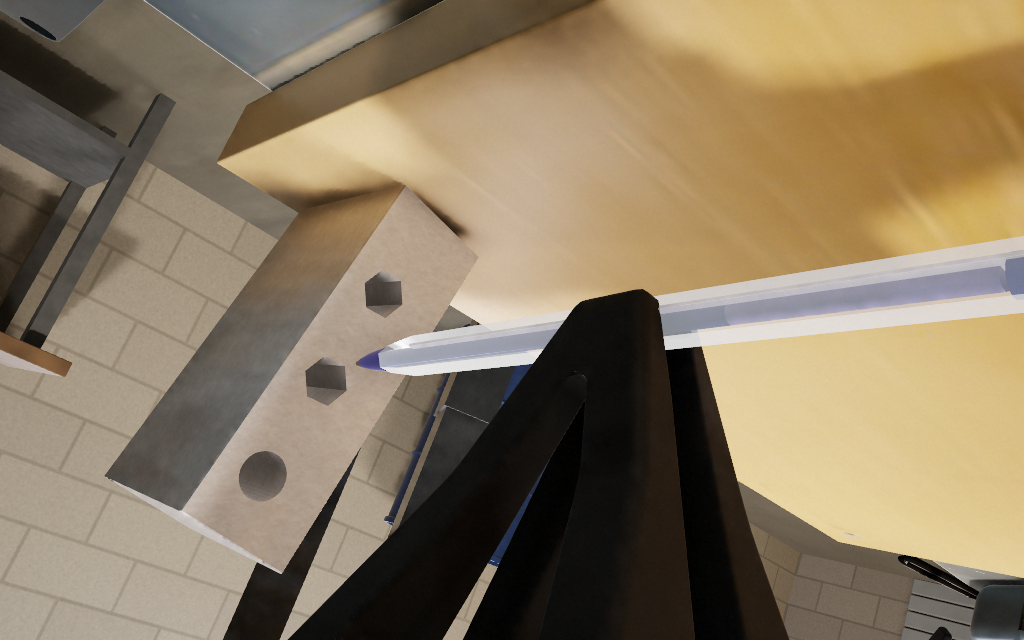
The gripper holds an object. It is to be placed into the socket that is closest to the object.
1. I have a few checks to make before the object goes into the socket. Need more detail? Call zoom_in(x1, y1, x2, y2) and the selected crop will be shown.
zoom_in(260, 260, 460, 460)
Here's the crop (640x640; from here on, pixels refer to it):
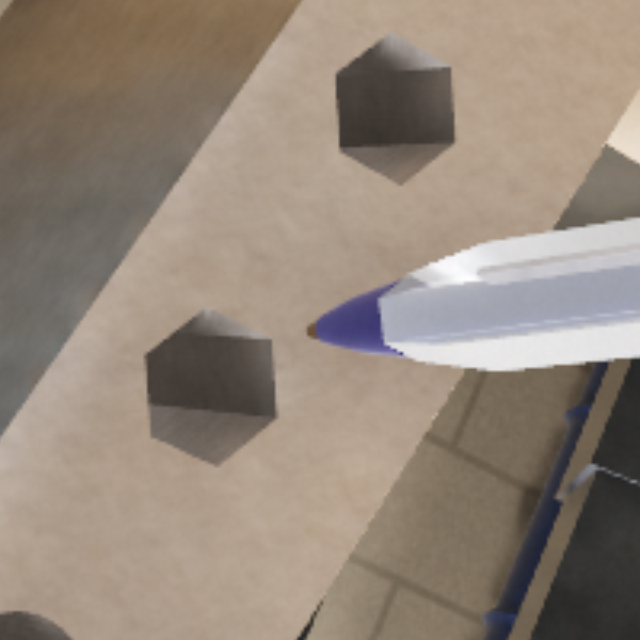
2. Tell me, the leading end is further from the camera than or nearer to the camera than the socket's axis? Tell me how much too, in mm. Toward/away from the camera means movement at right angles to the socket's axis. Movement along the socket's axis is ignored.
further, 1.8 mm
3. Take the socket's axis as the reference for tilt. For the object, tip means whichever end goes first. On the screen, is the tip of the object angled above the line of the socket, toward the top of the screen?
No
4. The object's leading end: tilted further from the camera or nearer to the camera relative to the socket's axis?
nearer
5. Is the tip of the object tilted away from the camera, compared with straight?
No
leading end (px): (311, 331)
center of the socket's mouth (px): (212, 386)
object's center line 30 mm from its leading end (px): (564, 297)
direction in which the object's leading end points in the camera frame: [-0.65, 0.10, 0.75]
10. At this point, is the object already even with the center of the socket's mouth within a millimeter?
no
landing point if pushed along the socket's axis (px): (239, 327)
